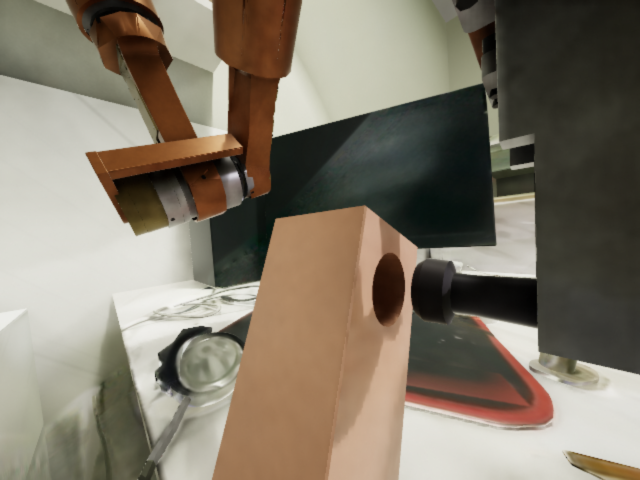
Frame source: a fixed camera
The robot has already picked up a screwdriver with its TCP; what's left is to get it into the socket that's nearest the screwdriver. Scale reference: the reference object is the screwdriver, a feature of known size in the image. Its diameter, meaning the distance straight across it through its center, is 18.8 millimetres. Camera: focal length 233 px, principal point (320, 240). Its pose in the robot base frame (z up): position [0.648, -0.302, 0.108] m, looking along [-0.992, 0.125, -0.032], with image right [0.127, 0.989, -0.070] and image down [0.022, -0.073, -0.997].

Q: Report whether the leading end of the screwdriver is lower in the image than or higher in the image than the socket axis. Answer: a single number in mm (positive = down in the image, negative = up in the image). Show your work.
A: Leading end at (420, 288), socket at (390, 289)
Gap along the axis ≈ 8.6 mm
Pushed straight in, it lands at (393, 285)
Its miss has a component of 3.8 px up in the image
Scale that way ≈ 3.09 px/mm
Offset = 3.8 / 3.09 = 1.2 mm
Answer: -1.2
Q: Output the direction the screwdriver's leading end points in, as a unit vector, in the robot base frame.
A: [-0.75, -0.66, 0.03]
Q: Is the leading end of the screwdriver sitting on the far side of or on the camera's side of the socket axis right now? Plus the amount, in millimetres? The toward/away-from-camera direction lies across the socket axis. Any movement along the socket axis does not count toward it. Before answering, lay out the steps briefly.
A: Leading end at (420, 288), socket at (390, 289)
Gap along the axis ≈ 8.6 mm
Pushed straight in, it lands at (393, 285)
Its miss has a component of 2.8 px away from the camera
Scale that way ≈ 1.34 px/mm
Offset = 2.8 / 1.34 = 2.1 mm
Answer: far side, 2.1 mm
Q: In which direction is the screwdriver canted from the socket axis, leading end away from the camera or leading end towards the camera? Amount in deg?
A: towards, 1 degree
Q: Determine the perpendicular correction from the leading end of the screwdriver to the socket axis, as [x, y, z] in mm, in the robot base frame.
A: [1.5, -1.8, -0.6]
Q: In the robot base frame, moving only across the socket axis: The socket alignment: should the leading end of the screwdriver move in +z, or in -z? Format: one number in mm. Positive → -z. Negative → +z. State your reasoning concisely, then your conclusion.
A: Move down in the image ≈ 1.2 mm, along [0.17, -0.20, -0.96]
Move away from the camera ≈ -2.1 mm, along [-0.63, 0.73, -0.26]
z: 1.2 × -0.96 + -2.1 × -0.26 = -0.6 mm
Answer: 0.6
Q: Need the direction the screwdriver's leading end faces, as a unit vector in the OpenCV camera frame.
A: [-0.75, 0.01, 0.66]
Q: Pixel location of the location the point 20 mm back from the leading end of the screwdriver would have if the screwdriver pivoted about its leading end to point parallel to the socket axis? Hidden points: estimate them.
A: (502, 297)
